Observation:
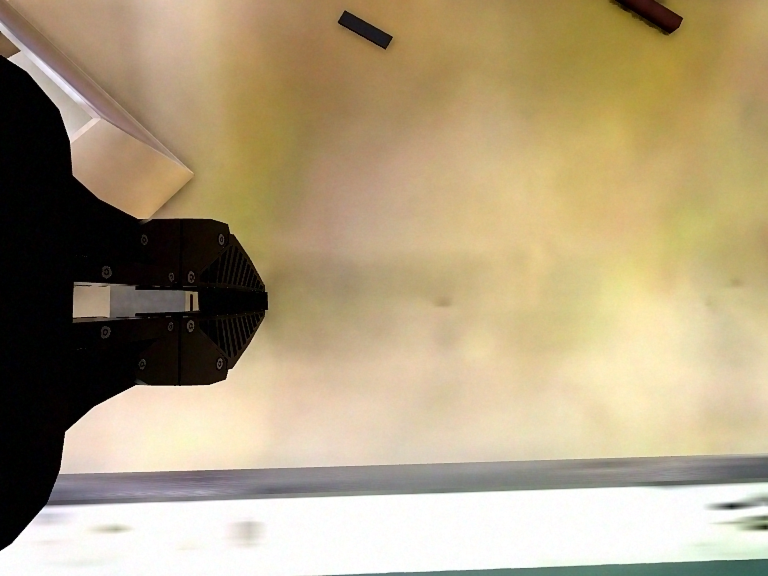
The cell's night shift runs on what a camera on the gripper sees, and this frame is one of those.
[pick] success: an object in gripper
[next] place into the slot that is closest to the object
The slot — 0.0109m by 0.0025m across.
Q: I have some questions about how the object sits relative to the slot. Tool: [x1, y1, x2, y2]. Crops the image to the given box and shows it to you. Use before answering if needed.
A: [160, 220, 270, 330]
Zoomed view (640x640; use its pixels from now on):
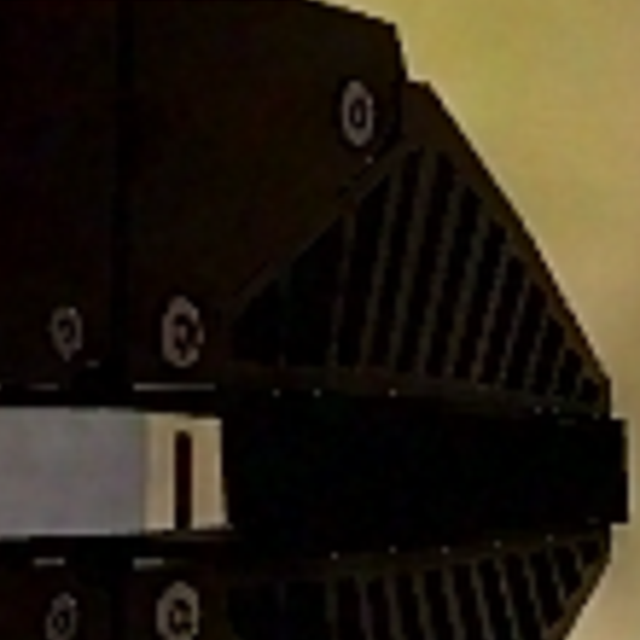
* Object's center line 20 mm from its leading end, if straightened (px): (437, 466)
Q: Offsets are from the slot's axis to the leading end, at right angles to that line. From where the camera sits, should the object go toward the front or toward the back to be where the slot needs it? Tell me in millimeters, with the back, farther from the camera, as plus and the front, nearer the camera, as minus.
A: +2 mm
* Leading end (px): (224, 470)
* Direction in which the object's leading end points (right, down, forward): [-1.00, 0.00, -0.01]
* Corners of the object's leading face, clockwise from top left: (217, 420), (224, 418), (231, 520), (223, 523)
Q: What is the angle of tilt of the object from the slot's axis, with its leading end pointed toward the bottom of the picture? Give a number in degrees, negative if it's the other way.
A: -1
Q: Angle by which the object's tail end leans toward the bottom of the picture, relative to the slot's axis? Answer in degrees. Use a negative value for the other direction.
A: 1
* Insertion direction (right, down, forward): [-1.00, 0.02, -0.02]
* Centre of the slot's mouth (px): (182, 498)
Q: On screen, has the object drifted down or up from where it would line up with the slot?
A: Up
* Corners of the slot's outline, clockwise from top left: (176, 441), (189, 442), (188, 555), (175, 556)
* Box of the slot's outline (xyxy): [175, 441, 189, 556]
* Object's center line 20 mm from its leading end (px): (436, 471)
